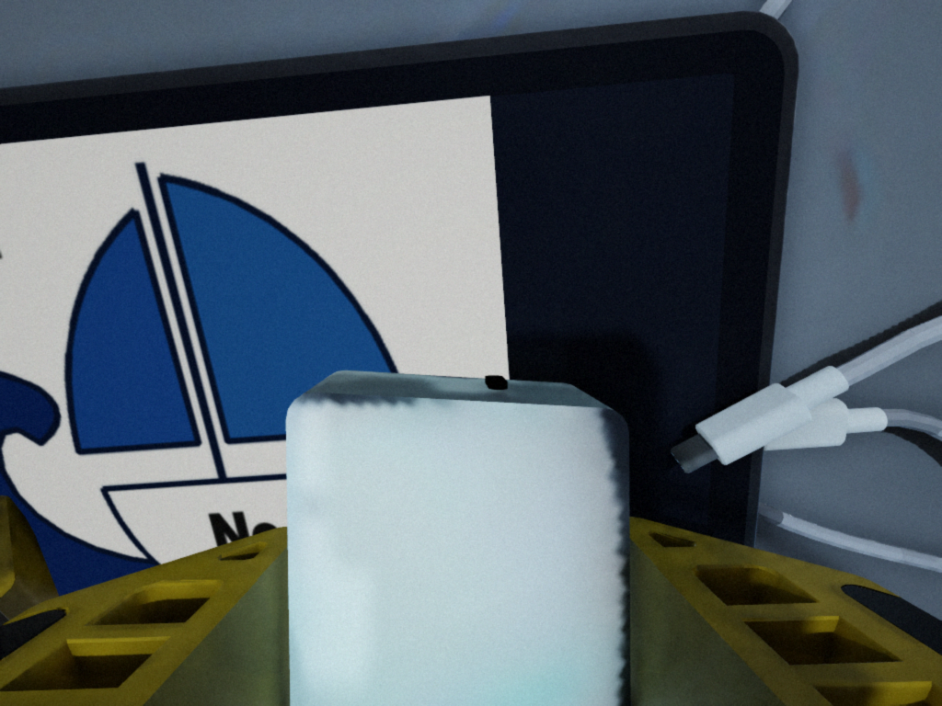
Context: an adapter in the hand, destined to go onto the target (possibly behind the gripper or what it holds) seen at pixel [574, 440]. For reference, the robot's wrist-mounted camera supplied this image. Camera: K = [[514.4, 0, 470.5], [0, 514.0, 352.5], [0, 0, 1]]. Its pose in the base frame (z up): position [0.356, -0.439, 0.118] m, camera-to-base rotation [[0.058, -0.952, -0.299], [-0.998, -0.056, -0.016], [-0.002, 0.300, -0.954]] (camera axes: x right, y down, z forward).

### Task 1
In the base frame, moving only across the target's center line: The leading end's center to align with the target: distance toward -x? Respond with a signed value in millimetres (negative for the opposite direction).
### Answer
-7.7
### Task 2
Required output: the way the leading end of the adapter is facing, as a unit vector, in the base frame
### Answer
[-0.21, 0.06, -0.98]
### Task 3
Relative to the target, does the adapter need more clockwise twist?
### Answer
No.
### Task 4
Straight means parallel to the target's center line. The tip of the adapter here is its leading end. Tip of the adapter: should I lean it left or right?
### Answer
Right.
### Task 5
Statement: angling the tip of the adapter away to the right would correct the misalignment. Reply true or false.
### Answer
true
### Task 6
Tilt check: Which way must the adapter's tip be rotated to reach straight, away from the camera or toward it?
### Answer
The tip must be rotated 11° toward the camera.
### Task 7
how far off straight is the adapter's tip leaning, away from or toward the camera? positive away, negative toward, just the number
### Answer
+11°
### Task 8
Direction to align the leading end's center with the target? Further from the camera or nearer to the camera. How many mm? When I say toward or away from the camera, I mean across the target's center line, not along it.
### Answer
1.5 mm nearer
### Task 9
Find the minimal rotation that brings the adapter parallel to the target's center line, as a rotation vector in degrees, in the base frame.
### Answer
[-3, -12, 0]
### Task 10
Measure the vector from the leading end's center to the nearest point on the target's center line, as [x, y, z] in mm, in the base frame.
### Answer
[7.7, -25.3, 0.0]
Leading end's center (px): (458, 511)
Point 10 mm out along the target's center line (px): (583, 462)
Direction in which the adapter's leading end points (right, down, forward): [-0.07, -0.10, 0.99]
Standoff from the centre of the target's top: 17.9 mm
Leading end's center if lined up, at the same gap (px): (592, 483)
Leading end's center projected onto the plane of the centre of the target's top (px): (460, 464)
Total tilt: 13 deg
